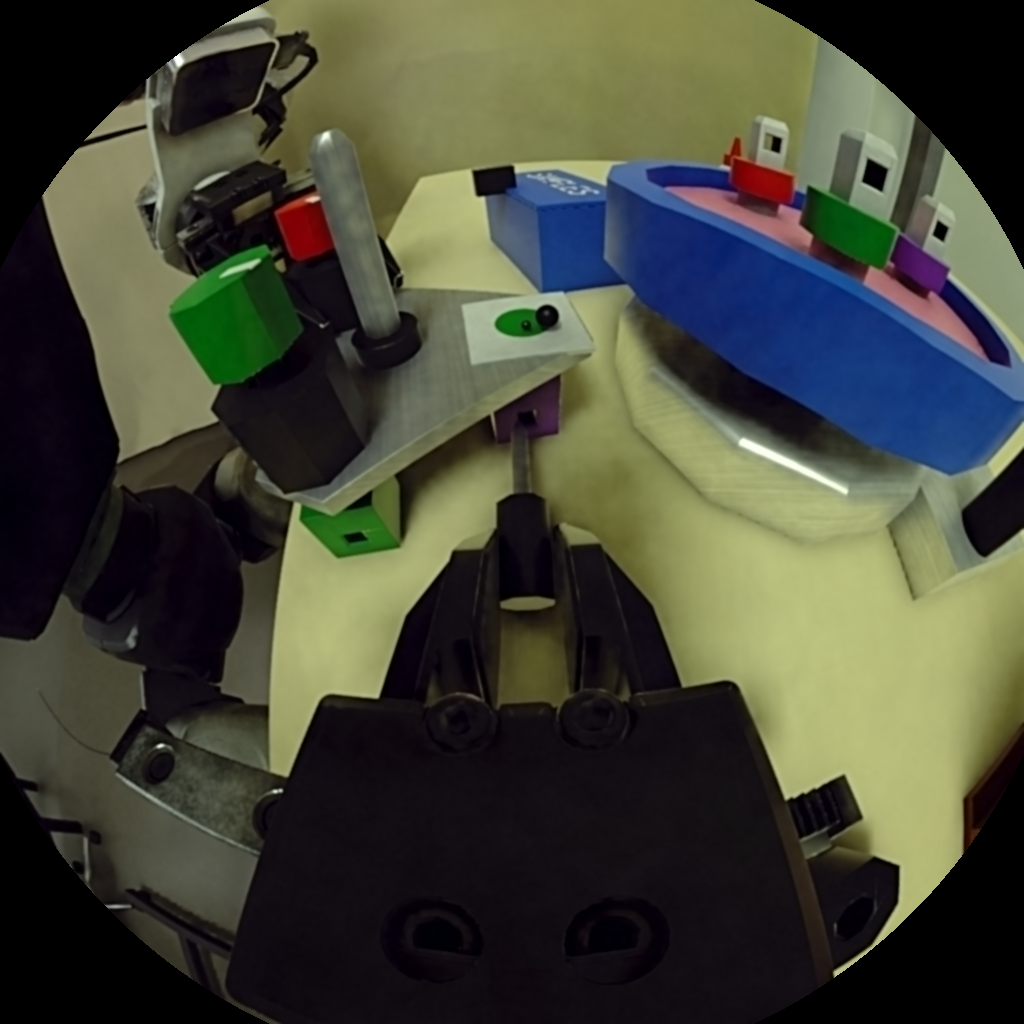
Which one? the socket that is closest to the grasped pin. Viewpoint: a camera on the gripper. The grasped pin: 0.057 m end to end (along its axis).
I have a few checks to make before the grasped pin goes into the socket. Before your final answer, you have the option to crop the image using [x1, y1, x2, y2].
[440, 370, 580, 510]
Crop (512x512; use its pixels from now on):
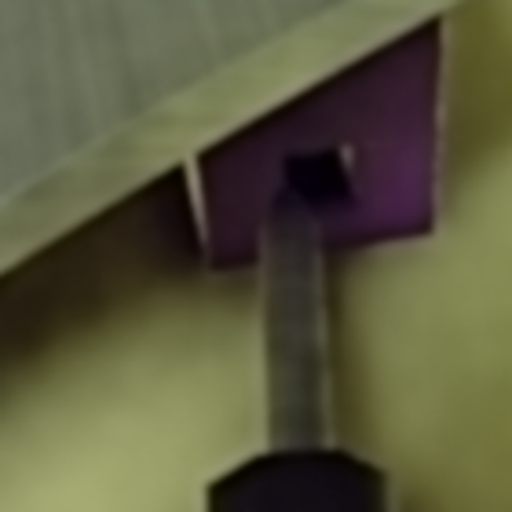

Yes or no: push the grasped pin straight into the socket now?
No. Tilt the grasped pin's rear end 8° to the right and 3° nearer to the camera, pivoting on its leading end. Shift the grasped pin 3 mm to the right and 4 mm further from the camera. Then slide it straight in.

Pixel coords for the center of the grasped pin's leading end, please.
[287, 192]

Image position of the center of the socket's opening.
[319, 180]

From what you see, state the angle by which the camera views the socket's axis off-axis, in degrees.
46

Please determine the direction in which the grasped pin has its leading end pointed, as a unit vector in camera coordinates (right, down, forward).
[-0.03, -0.89, 0.45]

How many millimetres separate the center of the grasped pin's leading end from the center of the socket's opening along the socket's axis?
4 mm

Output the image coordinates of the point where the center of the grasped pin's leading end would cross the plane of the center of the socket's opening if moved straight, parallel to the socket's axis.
[279, 161]

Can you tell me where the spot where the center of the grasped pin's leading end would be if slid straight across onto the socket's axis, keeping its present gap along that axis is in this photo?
[328, 210]
